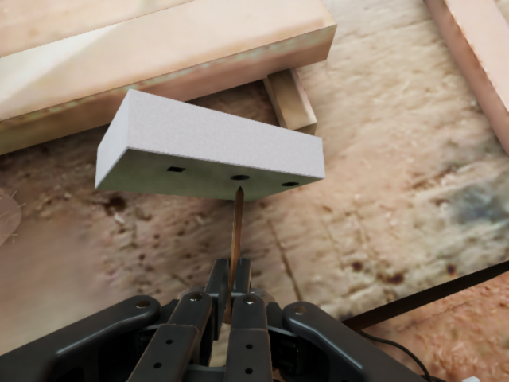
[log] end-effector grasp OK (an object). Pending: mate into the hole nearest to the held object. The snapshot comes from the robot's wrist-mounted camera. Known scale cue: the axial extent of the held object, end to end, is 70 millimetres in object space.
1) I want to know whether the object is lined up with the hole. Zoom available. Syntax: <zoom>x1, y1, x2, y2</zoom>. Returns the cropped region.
<zoom>190, 160, 290, 260</zoom>
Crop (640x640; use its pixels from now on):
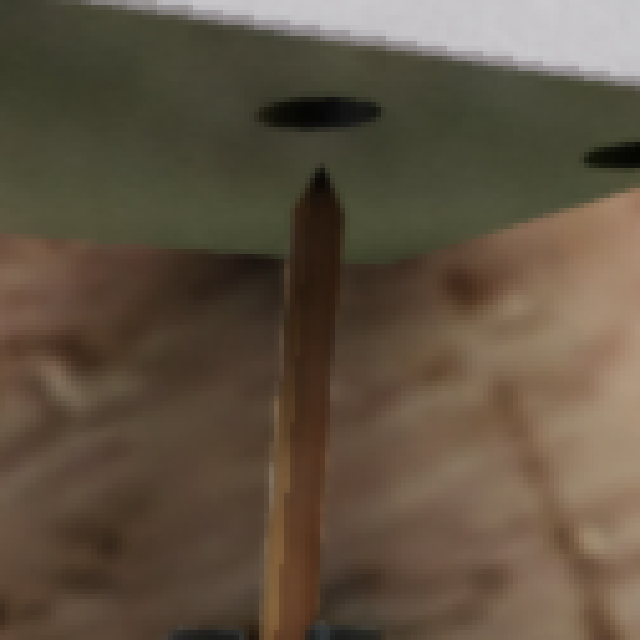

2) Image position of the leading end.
x=321, y=162

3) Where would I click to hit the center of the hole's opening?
x=318, y=113

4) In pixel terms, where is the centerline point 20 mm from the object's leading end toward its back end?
x=304, y=402

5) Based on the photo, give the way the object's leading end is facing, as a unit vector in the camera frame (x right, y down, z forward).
[0.07, -0.99, 0.09]

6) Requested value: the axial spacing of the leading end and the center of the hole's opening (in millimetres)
2.7

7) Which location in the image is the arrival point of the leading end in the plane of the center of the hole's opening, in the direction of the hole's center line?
x=321, y=131

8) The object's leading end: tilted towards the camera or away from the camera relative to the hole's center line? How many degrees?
7° towards

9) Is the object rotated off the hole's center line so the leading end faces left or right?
Right

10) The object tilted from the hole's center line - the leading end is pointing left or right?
Right

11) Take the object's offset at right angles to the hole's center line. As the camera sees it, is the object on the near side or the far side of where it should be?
the far side

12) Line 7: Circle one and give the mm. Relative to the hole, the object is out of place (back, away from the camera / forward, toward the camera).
Back, away from the camera, 5.8 mm
